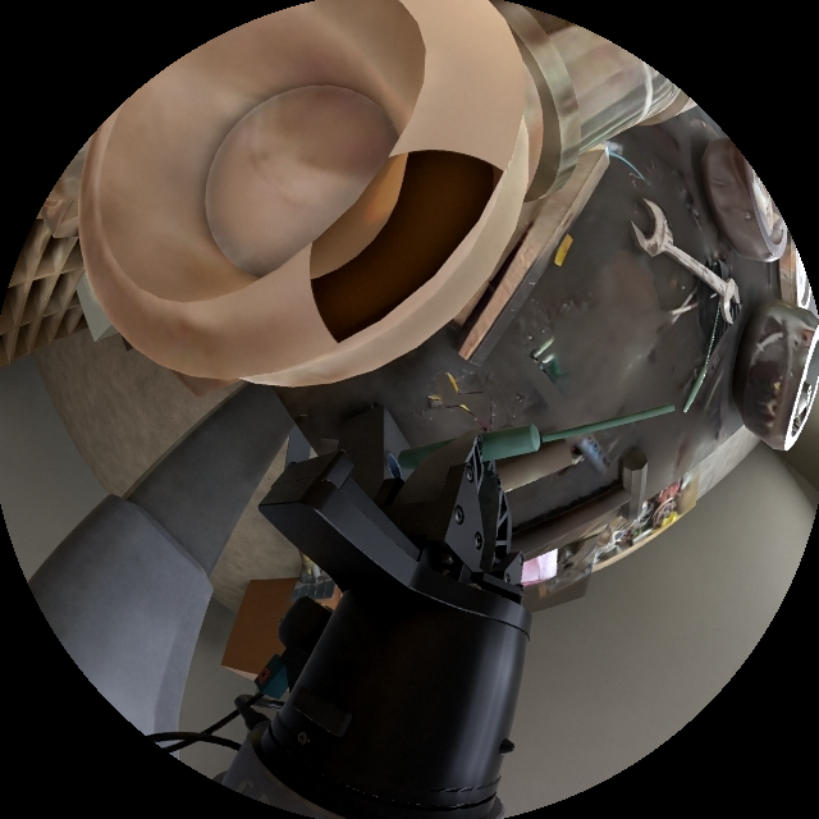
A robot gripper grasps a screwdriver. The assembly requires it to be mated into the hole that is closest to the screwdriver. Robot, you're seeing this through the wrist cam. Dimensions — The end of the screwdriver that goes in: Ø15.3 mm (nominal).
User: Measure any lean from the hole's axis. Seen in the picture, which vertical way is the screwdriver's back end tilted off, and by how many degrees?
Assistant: Down, 9.9°
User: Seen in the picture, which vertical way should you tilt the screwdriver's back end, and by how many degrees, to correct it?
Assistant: Up, 9.9°
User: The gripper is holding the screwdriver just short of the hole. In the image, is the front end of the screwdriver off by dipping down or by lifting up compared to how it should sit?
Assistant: up
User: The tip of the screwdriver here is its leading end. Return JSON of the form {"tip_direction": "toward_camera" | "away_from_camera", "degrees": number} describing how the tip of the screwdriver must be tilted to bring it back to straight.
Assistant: {"tip_direction": "toward_camera", "degrees": 27.5}
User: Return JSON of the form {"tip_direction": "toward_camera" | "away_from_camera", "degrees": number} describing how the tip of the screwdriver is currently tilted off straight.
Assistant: {"tip_direction": "away_from_camera", "degrees": 27.5}
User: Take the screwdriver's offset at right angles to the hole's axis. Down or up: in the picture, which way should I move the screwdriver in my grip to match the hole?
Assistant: down
